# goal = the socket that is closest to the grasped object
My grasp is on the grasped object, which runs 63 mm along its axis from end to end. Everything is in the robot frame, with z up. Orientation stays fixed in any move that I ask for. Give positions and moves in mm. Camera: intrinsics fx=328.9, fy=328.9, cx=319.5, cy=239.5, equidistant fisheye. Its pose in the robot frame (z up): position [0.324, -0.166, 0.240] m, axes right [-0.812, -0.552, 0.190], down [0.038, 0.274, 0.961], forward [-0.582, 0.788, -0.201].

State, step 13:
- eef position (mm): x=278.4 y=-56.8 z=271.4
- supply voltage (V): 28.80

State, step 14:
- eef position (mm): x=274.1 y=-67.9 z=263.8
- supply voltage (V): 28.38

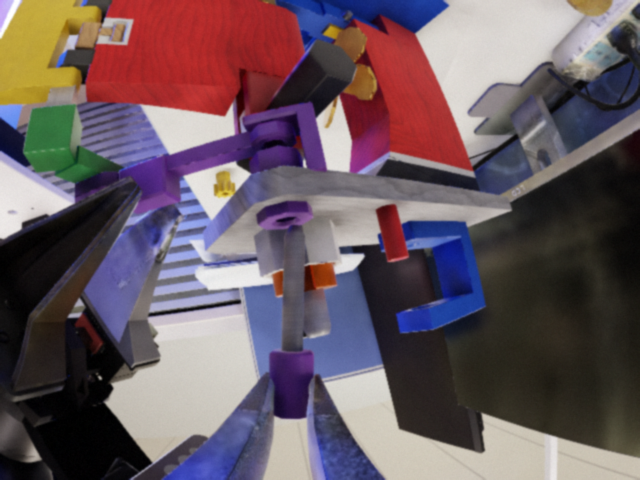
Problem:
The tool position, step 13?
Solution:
x=278.4 y=-56.8 z=271.4
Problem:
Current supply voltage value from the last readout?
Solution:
28.38 V
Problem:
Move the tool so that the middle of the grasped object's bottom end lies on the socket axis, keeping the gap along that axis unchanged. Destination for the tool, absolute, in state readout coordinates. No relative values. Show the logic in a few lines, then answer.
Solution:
Now at x=274.1 y=-67.9 z=263.8
Move by x=2.1 y=2.0 z=0.0
x: 274.1 + 2.1 = 276.2
y: -67.9 + 2.0 = -65.9
z: 263.8 + 0.0 = 263.8
Answer: x=276.2 y=-65.9 z=263.8
